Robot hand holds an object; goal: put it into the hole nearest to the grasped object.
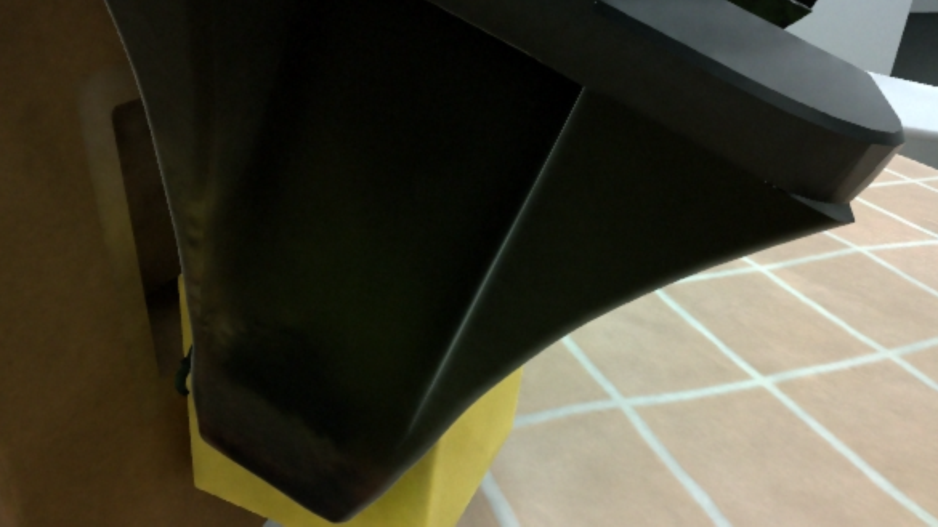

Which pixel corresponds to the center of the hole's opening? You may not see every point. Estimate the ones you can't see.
(233, 203)

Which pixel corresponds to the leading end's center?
(266, 328)

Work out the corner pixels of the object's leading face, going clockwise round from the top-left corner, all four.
(175, 274), (332, 183), (326, 363), (192, 490)

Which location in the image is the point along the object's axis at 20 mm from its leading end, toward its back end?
(385, 372)

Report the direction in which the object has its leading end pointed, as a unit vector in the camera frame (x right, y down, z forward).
[-0.91, -0.27, 0.32]

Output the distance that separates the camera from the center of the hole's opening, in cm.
10.8 cm

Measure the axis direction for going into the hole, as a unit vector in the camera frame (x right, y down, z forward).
[-0.93, -0.20, 0.32]

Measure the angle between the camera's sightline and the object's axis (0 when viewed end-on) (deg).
60

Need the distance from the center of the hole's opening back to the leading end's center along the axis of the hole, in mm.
4.6

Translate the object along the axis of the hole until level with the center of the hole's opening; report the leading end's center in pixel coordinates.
(240, 321)

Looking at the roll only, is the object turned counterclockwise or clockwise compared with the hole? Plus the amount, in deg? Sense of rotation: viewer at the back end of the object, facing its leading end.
1° clockwise

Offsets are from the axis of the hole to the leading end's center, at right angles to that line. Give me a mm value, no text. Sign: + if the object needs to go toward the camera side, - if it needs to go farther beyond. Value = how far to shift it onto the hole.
9.5

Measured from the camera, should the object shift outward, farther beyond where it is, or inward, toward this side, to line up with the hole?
Inward

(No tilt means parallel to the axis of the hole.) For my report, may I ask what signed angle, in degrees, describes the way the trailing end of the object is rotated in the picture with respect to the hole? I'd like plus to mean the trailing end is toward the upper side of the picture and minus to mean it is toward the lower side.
-4°

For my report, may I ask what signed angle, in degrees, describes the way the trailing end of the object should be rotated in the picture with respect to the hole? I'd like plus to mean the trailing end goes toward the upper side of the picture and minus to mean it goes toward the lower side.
+4°

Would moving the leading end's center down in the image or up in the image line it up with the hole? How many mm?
16.1 mm up

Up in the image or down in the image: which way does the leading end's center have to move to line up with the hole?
Up
